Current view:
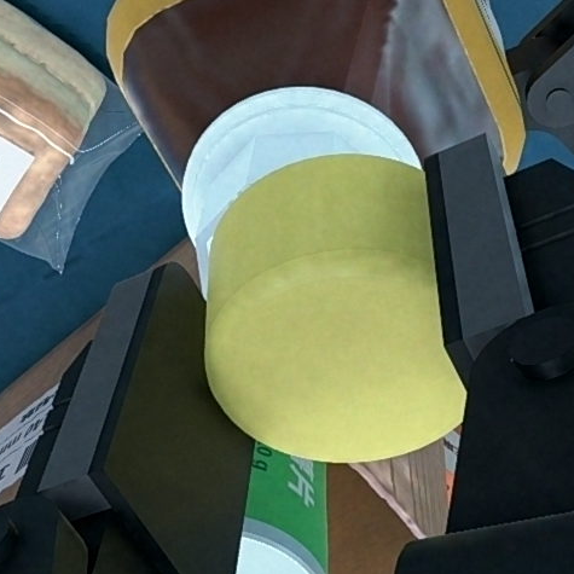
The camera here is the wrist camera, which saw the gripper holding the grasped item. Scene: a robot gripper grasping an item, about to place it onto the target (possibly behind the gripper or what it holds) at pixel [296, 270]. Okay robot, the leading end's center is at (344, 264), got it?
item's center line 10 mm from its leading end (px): (348, 324)
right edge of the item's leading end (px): (479, 268)
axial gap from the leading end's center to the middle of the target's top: 7.0 mm
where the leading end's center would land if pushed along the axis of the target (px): (345, 234)

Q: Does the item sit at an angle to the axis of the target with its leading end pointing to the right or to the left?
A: left

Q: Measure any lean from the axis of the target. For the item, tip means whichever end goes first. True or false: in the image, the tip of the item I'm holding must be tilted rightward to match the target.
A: True

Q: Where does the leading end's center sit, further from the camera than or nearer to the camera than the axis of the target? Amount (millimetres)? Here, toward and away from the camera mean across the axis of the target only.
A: 5.5 mm nearer

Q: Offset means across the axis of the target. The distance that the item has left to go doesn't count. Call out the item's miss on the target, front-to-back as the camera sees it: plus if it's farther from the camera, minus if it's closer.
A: -5.5 mm

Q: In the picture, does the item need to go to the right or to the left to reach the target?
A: It needs to go to the left.

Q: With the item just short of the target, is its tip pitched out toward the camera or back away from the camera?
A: Out toward the camera

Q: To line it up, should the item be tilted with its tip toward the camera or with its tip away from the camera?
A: Tilt it 10° with its tip away from the camera.
